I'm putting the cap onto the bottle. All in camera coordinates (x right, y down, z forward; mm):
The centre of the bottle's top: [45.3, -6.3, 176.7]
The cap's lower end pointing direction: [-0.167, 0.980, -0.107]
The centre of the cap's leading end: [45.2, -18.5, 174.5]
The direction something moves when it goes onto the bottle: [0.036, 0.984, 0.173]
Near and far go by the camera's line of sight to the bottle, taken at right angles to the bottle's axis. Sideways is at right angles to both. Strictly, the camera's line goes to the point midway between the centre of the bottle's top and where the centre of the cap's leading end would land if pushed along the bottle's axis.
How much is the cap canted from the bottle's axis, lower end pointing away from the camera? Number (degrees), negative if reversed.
-19
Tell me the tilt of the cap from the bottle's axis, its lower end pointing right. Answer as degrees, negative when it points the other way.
-7
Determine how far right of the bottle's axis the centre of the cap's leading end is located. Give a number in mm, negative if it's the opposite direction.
0.3
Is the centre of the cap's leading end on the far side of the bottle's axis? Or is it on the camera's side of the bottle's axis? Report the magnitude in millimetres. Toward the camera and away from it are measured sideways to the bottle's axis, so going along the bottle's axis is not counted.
0.1 mm to the far side
